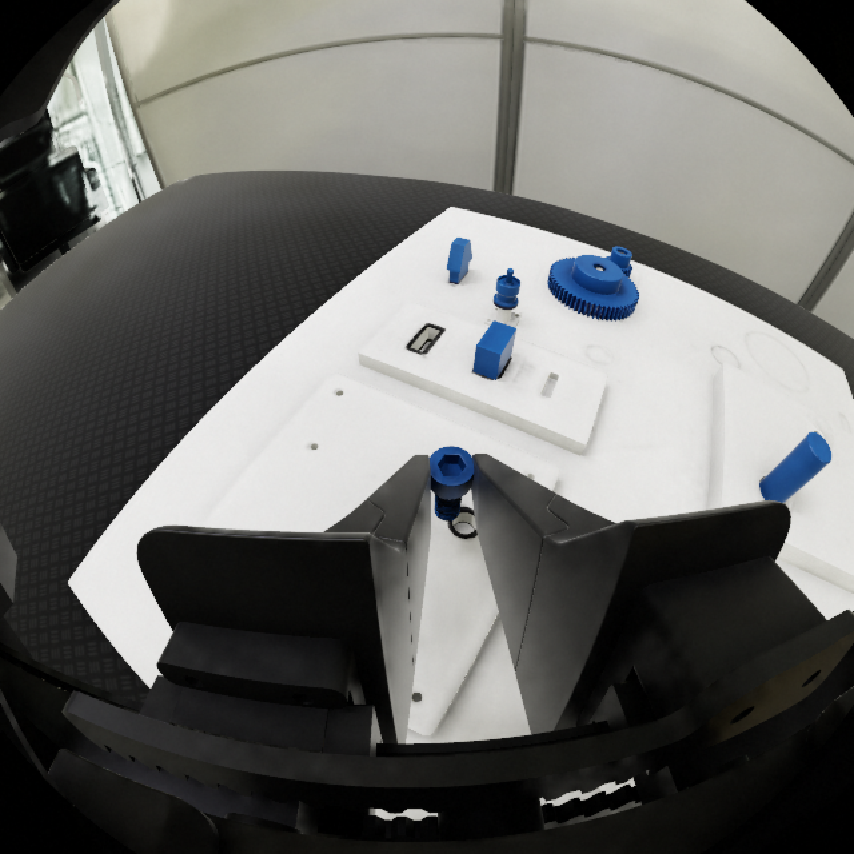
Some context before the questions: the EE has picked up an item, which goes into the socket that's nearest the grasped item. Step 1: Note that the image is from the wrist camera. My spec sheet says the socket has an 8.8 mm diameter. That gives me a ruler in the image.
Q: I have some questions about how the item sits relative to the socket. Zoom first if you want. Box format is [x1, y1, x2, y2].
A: [380, 430, 520, 570]
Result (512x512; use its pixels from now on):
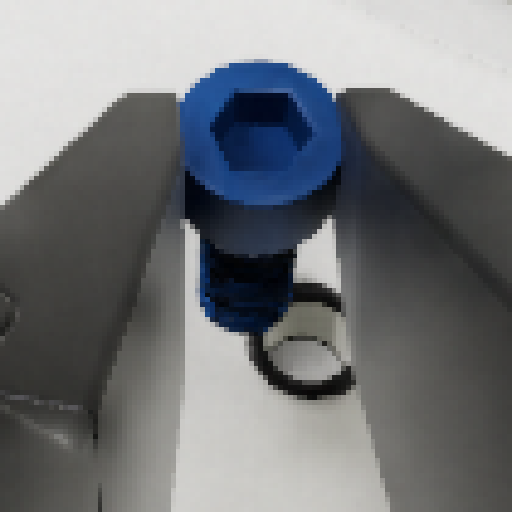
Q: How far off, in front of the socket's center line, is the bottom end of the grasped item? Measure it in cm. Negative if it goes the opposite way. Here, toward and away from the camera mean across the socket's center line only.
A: 0.36
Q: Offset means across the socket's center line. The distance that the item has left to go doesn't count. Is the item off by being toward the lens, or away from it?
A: Toward the lens, 3.6 mm.
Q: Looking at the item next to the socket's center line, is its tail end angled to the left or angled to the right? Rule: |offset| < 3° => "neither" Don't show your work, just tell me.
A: neither
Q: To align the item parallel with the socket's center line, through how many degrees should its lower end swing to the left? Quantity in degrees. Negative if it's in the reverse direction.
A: 0
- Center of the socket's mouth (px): [310, 340]
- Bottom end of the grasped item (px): [243, 295]
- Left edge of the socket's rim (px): [265, 333]
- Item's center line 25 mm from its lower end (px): [258, 150]
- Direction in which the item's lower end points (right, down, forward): [0.00, 0.60, 0.80]
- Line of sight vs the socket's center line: 25°
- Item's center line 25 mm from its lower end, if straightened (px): [259, 148]
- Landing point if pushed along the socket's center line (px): [236, 362]
